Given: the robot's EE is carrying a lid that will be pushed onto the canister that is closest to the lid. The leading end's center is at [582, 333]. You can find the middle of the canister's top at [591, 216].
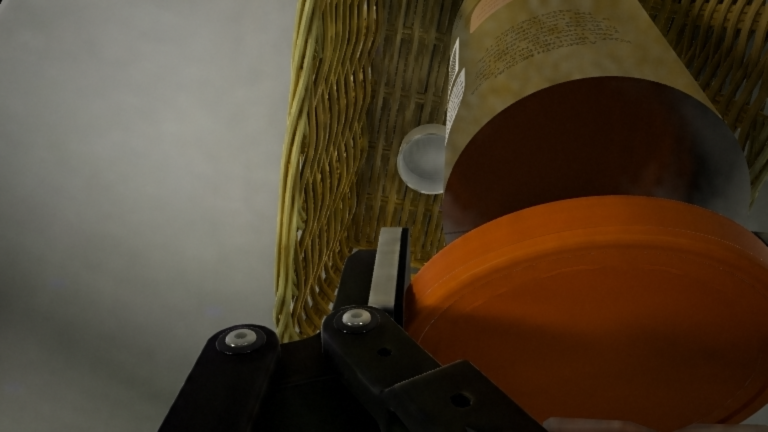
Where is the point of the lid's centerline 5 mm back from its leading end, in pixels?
[586, 353]
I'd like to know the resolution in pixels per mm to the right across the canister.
4.3
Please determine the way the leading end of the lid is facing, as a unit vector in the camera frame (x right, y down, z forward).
[0.04, -0.69, 0.72]
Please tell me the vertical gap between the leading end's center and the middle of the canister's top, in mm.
37
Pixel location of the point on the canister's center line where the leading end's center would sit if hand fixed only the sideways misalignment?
[619, 318]
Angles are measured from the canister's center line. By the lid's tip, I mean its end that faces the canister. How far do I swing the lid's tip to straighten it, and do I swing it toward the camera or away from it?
12°, away from the camera
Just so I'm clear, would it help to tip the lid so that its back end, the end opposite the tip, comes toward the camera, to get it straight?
Yes
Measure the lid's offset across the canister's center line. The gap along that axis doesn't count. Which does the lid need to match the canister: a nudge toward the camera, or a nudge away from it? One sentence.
It needs a nudge toward the camera.
